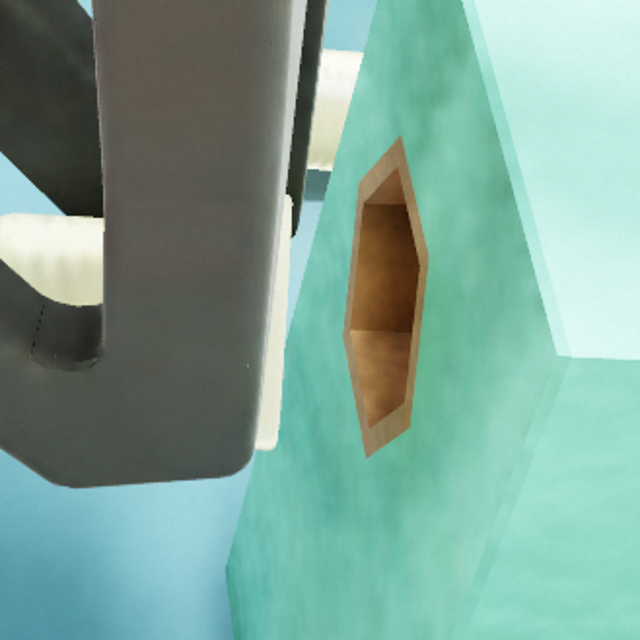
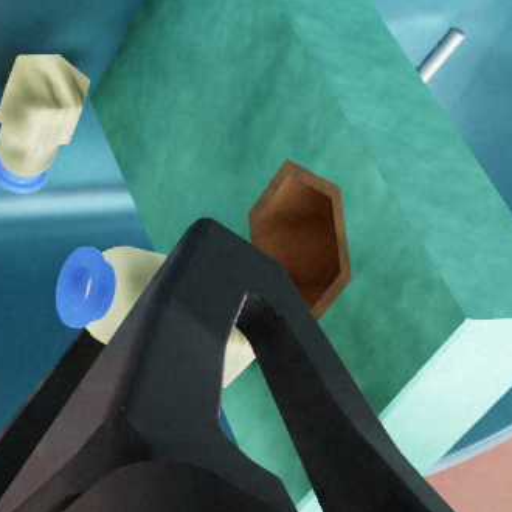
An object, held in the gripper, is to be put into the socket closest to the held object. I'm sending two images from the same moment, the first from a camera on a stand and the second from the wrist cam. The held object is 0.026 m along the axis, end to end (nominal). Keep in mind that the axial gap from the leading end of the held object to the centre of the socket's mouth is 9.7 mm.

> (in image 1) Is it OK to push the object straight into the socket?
Not yet. Swing the object's rear end 12° toward the viewer, pivoting on its leading end. Shift the object 2.1 mm toward the top of the picture and 10.7 mm away from the viewer. Then slide it straight in.
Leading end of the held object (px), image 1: (284, 324)
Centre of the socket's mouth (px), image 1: (383, 299)
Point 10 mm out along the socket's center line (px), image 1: (250, 293)
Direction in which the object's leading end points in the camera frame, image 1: [0.99, 0.06, -0.14]
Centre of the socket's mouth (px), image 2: (296, 244)
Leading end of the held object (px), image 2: (230, 320)
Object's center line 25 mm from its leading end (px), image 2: (82, 287)
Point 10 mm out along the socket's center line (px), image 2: (240, 244)
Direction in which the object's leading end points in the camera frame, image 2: [0.81, 0.28, 0.51]
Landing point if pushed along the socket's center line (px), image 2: (285, 318)
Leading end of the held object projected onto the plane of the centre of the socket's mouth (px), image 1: (421, 329)

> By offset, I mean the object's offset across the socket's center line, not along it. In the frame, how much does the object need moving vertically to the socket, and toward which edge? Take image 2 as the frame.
10.4 mm, toward the top edge

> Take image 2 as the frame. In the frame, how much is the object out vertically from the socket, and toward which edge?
10.4 mm, toward the bottom edge
